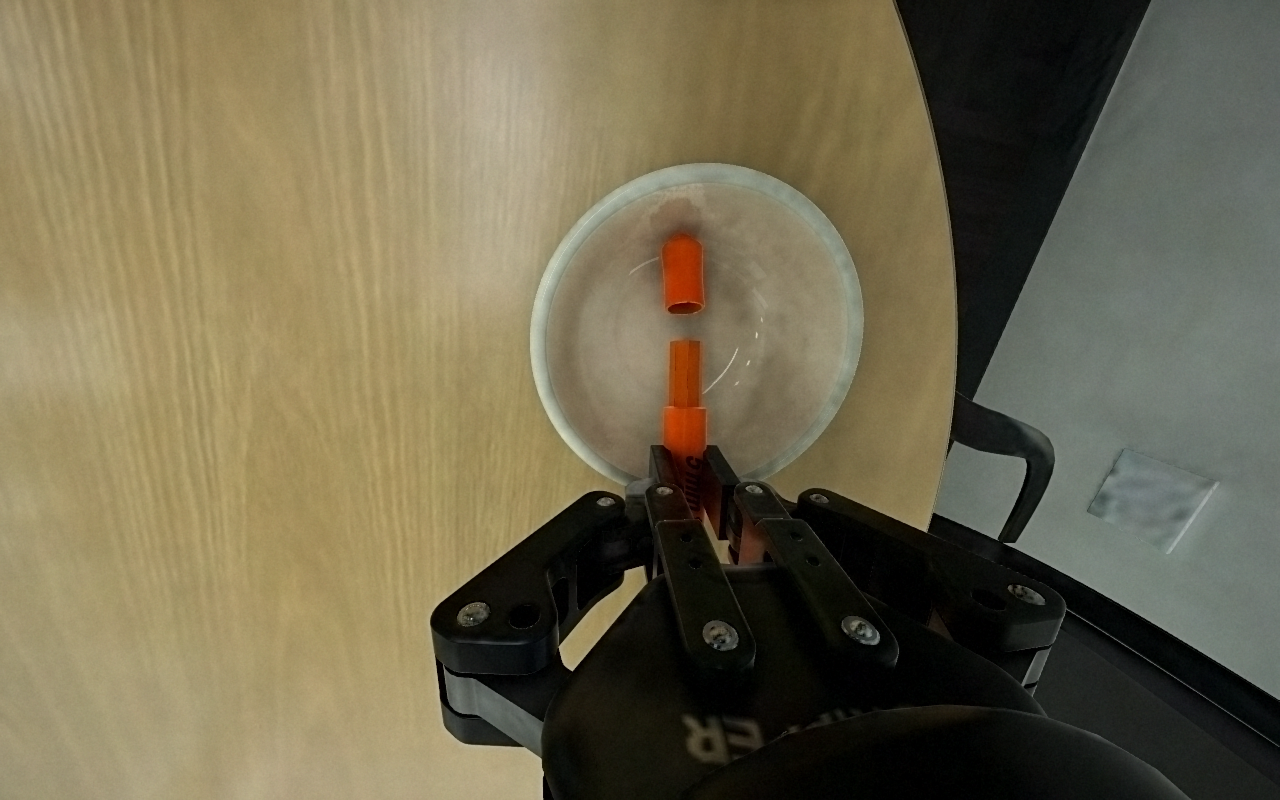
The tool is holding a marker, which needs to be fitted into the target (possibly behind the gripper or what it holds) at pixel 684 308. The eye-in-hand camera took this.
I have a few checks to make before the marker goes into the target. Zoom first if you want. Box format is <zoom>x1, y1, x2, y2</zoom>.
<zoom>590, 230, 830, 470</zoom>
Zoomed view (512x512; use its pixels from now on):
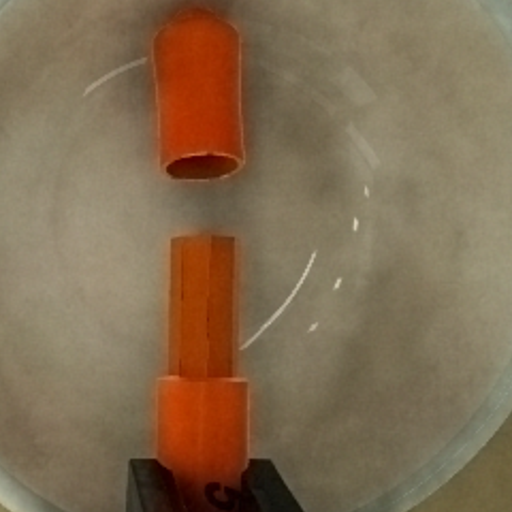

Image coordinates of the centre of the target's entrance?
(202,167)

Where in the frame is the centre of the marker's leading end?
(205,238)

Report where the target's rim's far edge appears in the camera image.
(202,179)

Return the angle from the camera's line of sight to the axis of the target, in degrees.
71

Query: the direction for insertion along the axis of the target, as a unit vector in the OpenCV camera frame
[-0.03, -0.99, 0.12]

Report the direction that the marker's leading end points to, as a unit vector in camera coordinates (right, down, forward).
[0.01, -1.00, -0.05]

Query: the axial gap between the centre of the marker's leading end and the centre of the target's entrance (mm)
17.7

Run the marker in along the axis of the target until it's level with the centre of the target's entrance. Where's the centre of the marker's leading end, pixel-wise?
(201,150)

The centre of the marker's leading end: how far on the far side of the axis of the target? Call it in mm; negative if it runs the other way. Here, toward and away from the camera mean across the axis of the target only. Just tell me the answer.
-9.9

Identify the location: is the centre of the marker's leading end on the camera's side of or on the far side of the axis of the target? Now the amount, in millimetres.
9.9 mm to the camera's side

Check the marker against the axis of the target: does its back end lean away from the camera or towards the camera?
Away

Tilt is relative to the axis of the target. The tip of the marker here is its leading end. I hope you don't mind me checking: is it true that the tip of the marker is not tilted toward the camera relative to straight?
No

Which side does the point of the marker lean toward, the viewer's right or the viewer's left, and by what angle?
The viewer's right, 4°

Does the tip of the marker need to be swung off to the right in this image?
No.
